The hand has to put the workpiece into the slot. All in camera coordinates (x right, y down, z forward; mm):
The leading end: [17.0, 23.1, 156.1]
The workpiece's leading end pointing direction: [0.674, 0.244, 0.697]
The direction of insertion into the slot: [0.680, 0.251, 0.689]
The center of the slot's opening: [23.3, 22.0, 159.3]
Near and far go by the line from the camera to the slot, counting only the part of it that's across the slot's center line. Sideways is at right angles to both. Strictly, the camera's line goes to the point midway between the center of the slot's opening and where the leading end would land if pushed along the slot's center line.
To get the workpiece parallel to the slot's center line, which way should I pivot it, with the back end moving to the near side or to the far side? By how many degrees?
1° to the far side
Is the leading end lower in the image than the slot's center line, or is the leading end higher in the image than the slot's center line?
lower
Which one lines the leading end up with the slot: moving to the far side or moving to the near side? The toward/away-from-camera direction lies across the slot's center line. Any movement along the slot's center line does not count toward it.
near side
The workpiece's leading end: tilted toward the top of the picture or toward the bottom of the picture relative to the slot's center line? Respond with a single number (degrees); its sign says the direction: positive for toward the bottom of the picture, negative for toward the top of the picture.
0
